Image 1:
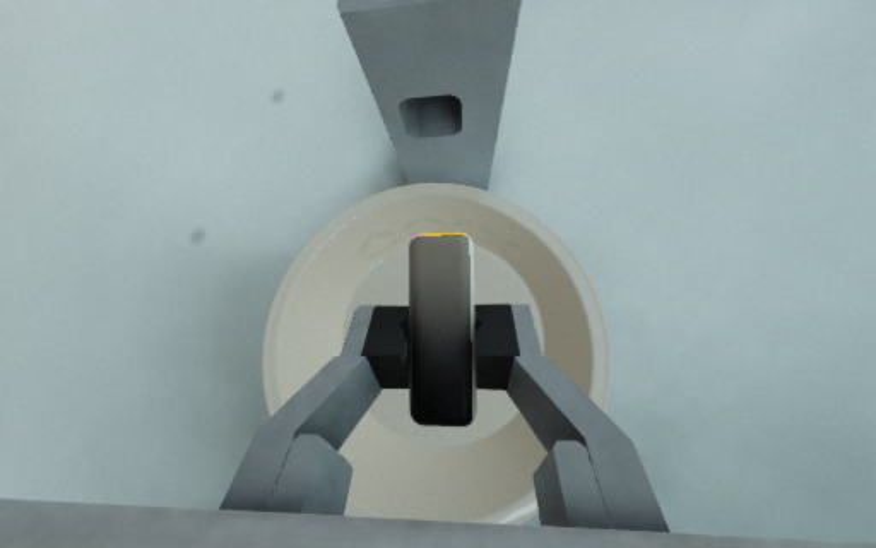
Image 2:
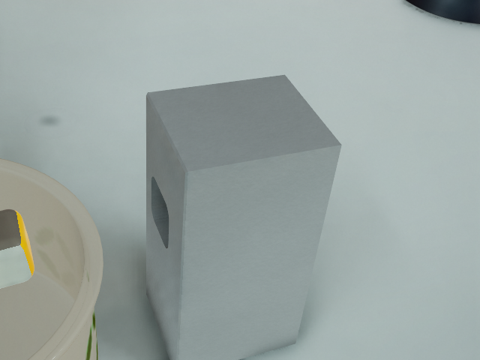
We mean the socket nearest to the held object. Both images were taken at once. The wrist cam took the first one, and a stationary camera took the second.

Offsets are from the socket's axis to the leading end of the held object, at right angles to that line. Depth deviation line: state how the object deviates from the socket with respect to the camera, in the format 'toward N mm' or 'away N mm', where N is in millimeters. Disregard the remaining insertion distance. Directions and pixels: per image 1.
toward 0.9 mm
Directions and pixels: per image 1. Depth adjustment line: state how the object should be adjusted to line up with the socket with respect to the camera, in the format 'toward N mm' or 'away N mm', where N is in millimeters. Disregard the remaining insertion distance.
away 0.9 mm
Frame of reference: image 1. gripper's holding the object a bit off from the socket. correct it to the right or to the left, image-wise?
to the left
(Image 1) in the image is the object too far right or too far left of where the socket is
too far right
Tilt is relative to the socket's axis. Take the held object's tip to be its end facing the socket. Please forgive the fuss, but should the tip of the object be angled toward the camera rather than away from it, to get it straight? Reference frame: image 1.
No
